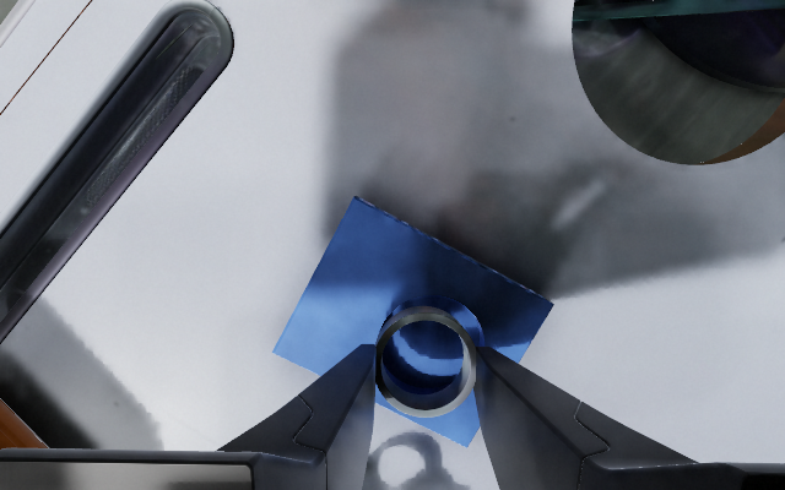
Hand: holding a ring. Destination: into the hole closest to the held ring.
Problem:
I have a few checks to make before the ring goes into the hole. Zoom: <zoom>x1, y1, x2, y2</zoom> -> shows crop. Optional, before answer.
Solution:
<zoom>300, 240, 520, 460</zoom>
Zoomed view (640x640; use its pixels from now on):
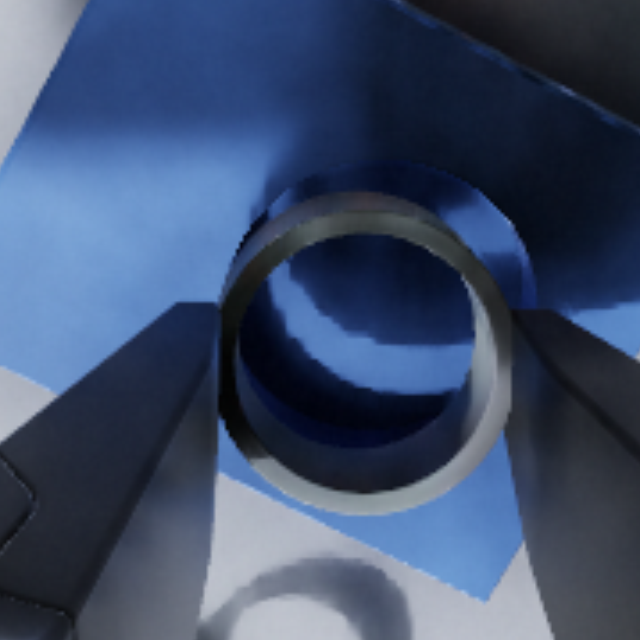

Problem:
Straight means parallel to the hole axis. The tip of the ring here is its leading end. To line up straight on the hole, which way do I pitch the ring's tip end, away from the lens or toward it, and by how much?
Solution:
Toward the lens, 8°

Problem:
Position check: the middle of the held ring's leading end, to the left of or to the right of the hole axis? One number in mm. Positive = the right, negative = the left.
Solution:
-2.7

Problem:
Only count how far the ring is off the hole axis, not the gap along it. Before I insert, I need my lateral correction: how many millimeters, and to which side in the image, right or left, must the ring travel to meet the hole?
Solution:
2.7 mm, right

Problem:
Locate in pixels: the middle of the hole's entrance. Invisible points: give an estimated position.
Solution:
[380, 312]

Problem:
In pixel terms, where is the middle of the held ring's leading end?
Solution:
[356, 330]

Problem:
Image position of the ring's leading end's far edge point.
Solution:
[394, 464]

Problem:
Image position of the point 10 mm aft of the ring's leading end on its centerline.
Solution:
[364, 362]

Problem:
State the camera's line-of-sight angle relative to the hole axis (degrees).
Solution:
23

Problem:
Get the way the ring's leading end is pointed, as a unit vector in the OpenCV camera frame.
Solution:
[0.00, -0.01, 1.00]

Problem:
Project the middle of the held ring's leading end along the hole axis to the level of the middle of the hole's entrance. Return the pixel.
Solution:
[353, 318]

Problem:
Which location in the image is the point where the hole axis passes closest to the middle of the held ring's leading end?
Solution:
[383, 324]

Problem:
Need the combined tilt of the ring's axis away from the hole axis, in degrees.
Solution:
8
